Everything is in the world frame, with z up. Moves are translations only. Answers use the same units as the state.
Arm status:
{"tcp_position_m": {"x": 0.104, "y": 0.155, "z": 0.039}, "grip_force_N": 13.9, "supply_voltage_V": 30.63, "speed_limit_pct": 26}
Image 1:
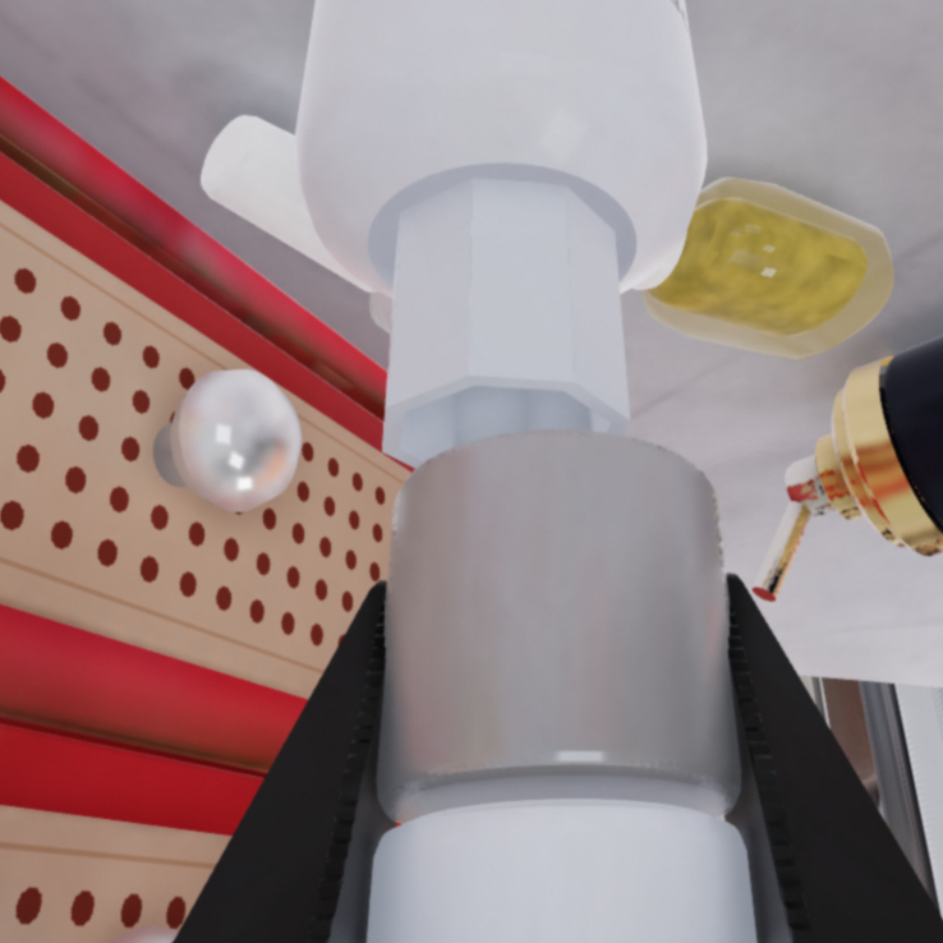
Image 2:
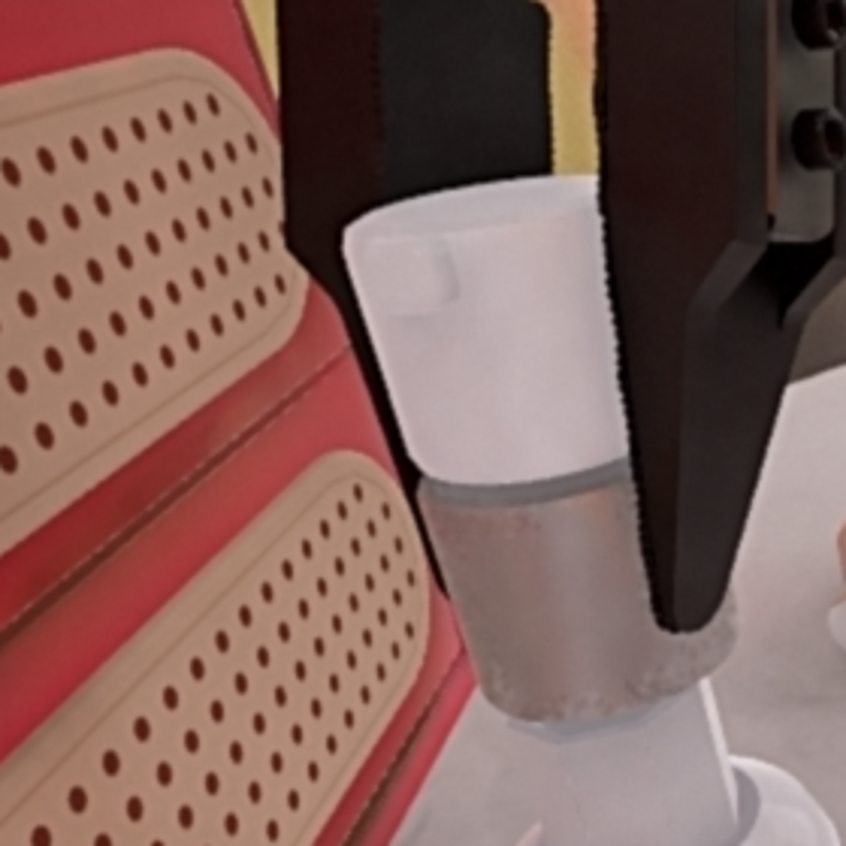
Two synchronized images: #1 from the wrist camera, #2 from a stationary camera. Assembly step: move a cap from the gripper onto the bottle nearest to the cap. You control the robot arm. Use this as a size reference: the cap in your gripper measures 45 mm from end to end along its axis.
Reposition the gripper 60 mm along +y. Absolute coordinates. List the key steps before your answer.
Now at {"x": 0.104, "y": 0.155, "z": 0.039}
Move by {"x": 0.000, "y": 0.060, "z": 0.000}
x: 0.104 + 0.000 = 0.104
y: 0.155 + 0.060 = 0.215
z: 0.039 + 0.000 = 0.039
Answer: {"x": 0.104, "y": 0.215, "z": 0.039}
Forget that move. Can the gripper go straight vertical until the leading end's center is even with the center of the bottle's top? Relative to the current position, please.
{"x": 0.000, "y": 0.000, "z": -0.005}
